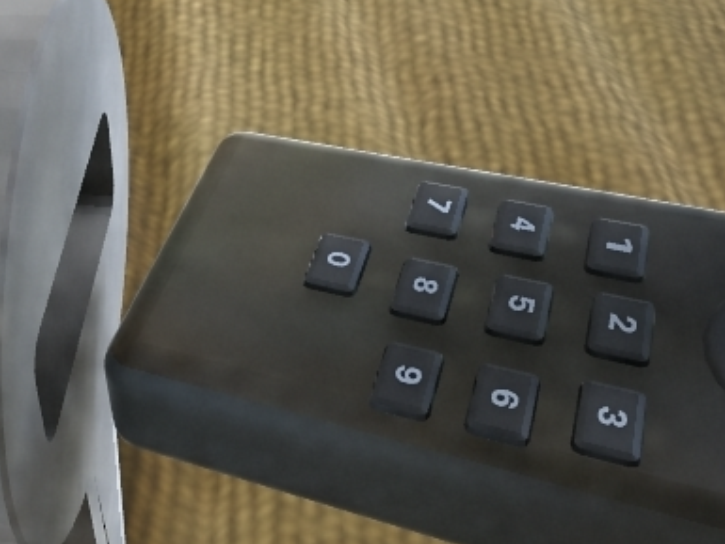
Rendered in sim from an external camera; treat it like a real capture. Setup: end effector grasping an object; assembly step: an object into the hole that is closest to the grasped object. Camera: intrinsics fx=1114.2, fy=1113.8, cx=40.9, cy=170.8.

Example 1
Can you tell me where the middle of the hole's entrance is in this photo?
(79, 264)
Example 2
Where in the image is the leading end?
(167, 272)
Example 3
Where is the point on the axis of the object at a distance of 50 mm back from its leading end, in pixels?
(600, 372)
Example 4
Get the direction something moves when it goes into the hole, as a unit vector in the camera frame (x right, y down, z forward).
[-0.97, -0.06, 0.24]
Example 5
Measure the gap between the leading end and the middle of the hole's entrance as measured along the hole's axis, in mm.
11 mm
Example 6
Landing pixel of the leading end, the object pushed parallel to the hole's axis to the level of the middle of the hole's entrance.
(80, 265)
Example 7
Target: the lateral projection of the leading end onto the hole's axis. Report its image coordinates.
(167, 271)
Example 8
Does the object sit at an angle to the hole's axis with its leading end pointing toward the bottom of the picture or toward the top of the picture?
Up
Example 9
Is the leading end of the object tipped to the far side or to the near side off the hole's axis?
Far side
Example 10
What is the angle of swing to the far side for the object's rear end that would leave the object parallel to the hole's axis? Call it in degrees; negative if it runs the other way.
11
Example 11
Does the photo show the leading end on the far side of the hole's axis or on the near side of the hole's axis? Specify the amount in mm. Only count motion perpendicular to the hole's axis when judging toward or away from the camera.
0 mm
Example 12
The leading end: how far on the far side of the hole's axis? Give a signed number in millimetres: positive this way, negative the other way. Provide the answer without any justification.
0
